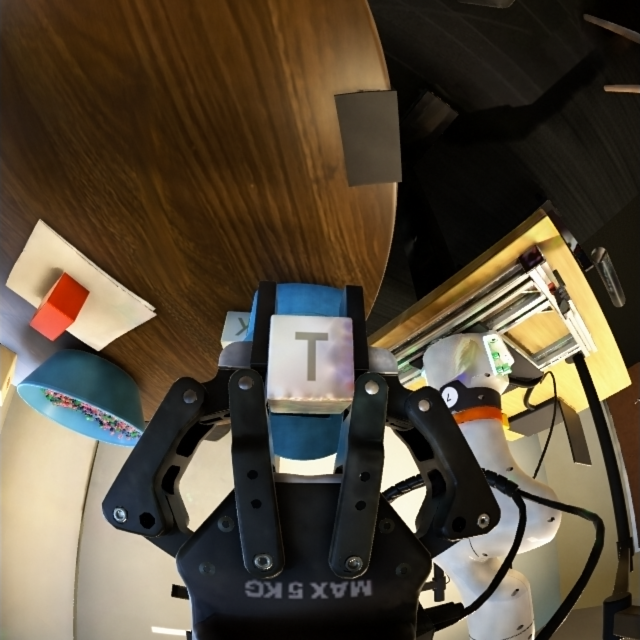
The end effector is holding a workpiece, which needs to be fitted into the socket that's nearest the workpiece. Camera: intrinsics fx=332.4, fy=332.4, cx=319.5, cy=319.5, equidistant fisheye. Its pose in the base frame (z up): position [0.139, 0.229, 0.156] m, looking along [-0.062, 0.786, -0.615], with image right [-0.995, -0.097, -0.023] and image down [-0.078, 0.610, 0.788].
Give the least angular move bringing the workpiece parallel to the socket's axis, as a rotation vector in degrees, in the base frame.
[-10, 0, 0]
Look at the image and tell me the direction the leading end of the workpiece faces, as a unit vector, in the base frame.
[0.00, 0.97, -0.24]
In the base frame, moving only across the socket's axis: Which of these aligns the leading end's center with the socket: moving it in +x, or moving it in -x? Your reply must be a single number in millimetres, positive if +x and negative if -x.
0.4
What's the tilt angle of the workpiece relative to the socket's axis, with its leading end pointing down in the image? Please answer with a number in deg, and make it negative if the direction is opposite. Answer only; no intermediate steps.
10
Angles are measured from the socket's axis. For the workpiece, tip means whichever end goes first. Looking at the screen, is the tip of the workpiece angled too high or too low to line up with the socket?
Too low
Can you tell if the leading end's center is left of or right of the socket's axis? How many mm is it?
0.6 mm right
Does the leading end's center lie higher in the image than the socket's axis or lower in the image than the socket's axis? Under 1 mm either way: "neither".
higher
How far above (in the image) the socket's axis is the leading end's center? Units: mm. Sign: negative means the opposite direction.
2.2
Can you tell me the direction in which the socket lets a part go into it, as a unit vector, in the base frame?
[0.00, 0.91, -0.40]
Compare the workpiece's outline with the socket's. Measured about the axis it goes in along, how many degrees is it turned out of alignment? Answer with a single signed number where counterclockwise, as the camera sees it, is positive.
+3 degrees
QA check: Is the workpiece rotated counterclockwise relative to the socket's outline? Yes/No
Yes
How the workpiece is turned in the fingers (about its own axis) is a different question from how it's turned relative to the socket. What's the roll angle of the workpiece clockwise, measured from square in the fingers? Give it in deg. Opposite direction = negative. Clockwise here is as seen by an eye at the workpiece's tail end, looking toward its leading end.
-1
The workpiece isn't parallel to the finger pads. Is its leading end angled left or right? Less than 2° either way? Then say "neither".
neither
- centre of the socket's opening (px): (303, 385)
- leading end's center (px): (306, 377)
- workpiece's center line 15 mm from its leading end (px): (308, 368)
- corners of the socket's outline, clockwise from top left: (274, 350), (336, 355), (333, 419), (269, 415)
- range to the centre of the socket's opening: 16.2 cm
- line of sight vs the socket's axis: 3°
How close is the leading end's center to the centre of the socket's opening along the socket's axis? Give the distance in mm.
Unclear when looking along the axis: roughly 10 to 27 mm. A look from the side would help.
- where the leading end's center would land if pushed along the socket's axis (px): (304, 380)
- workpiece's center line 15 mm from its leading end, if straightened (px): (308, 375)
